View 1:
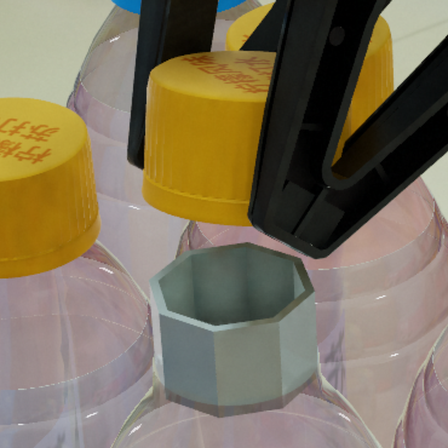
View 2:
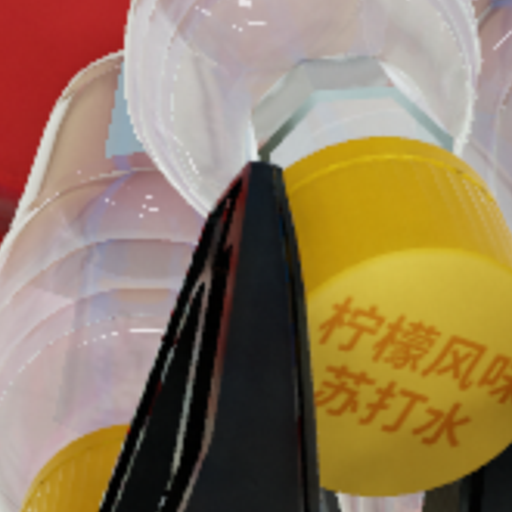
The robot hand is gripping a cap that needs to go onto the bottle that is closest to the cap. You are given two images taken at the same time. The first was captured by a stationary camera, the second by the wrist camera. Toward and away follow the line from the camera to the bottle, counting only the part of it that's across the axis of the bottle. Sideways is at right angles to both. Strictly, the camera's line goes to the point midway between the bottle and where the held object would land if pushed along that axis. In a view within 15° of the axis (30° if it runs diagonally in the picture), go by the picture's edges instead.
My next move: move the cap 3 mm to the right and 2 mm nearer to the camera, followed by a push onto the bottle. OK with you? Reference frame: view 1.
No. That move goes the wrong way. Tilt the cap's tail end 5.0° to the left and 13.1° nearer to the camera, pivoting on its leading end. Shift the cap 3 mm to the left and 2 mm nearer to the camera. Then slide it straight on.
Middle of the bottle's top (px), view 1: x=231, y=285
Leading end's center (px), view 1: x=245, y=195
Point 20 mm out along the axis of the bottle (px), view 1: x=224, y=170
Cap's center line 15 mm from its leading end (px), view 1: x=249, y=98
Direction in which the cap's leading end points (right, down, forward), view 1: [-0.03, 0.94, 0.34]
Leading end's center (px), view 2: x=366, y=259
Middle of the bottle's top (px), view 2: x=357, y=184
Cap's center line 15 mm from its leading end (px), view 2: x=400, y=354
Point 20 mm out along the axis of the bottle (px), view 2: x=387, y=250
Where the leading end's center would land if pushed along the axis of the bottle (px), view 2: x=347, y=211
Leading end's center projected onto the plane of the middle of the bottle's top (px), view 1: x=250, y=277
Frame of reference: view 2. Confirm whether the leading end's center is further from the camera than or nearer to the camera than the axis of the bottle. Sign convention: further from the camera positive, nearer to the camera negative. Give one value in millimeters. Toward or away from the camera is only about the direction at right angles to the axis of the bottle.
3
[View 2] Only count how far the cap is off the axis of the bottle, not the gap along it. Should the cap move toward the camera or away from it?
toward
